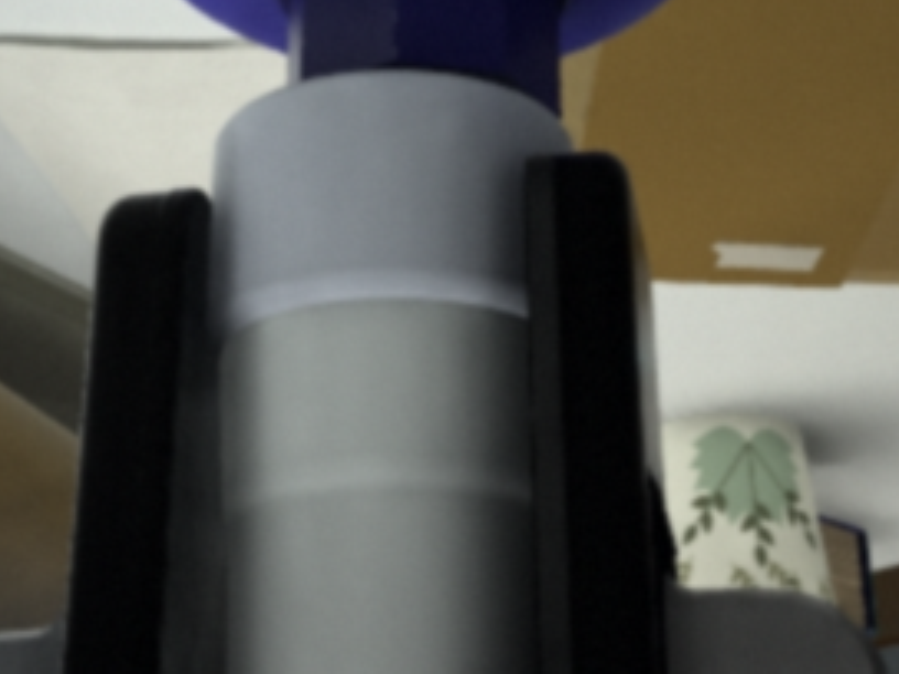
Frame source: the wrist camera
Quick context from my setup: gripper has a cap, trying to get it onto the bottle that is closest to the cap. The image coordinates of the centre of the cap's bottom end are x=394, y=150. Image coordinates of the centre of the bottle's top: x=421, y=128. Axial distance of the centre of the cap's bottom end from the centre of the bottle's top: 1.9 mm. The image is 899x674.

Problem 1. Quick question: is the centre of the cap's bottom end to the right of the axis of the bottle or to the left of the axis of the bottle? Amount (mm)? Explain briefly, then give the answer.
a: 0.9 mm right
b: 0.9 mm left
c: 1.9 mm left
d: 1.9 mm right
Leading end at x=394, y=150, bottle at x=421, y=128
Gap along the axis ≈ 1.9 mm
Pushed straight on, it lands at x=395, y=125
Its miss has a component of 26.4 px left
Scale that way ≈ 14.21 px/mm
Offset = 26.4 / 14.21 = 1.9 mm
=> c

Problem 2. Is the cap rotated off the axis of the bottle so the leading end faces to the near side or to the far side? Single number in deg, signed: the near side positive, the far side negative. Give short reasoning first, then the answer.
If it were straight, the cap would be seen about 64° from end-on
It's seen about 65° from end-on
Its back end leans 65 - 64 = 1° to the far side, so its leading end points to the near side
=> 1
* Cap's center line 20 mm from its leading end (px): x=393, y=429
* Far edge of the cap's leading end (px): x=394, y=220
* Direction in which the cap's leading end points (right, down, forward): [-0.02, -0.88, 0.47]
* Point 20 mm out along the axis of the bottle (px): x=417, y=402
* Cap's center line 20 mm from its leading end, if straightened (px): x=388, y=428
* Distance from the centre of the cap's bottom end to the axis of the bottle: 1.9 mm
